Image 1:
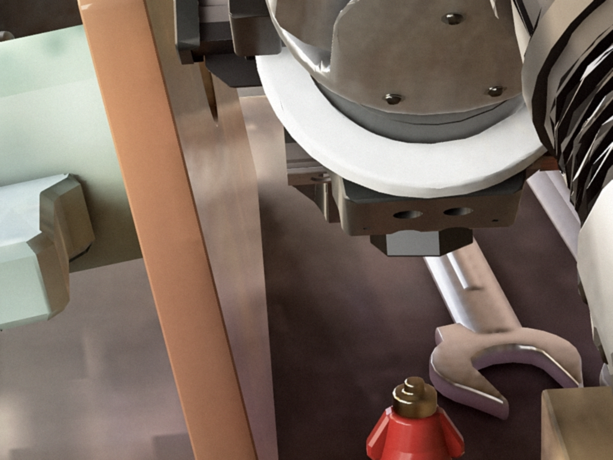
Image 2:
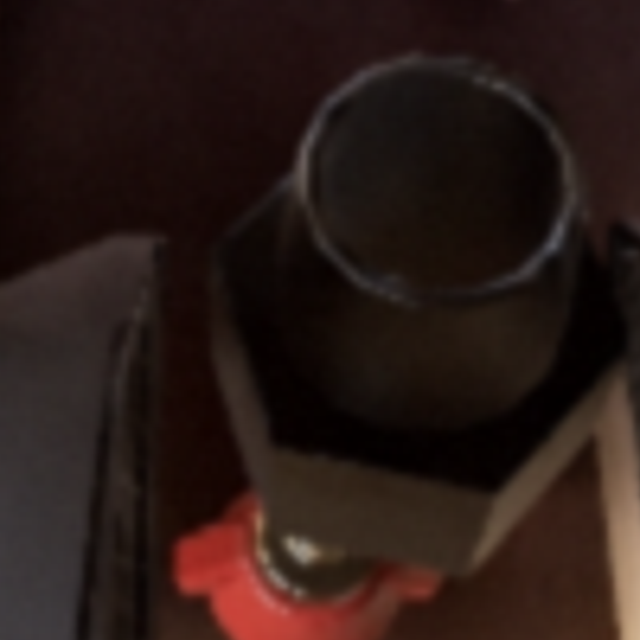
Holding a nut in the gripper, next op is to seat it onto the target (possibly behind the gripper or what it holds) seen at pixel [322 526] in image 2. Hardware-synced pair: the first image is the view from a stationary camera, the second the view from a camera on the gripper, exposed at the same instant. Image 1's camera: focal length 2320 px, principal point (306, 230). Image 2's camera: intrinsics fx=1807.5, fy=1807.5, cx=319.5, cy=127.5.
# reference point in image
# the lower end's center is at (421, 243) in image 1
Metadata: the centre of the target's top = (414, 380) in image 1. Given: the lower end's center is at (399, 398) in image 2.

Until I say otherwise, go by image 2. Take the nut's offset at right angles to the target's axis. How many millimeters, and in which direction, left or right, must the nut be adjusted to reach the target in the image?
2 mm, left
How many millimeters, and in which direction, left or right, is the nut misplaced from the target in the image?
2 mm, right
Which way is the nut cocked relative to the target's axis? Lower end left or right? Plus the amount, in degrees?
2.1° right
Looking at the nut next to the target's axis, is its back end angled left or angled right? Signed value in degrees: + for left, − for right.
2.1
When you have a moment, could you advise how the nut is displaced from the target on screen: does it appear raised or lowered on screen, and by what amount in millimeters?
Raised, 1 mm
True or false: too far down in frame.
False
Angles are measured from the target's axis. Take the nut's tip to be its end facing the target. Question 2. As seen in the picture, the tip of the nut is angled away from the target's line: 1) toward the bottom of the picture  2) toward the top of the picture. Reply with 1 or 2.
1
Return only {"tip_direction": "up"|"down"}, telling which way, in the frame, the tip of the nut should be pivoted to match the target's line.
{"tip_direction": "up"}
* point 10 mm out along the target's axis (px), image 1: (413, 343)
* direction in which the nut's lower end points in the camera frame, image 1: [0.07, 0.96, 0.28]
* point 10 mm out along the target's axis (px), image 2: (332, 501)
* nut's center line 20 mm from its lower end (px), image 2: (426, 262)
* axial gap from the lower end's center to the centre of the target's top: 36 mm
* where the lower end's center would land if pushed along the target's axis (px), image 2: (349, 509)
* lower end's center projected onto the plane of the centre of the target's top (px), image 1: (423, 377)
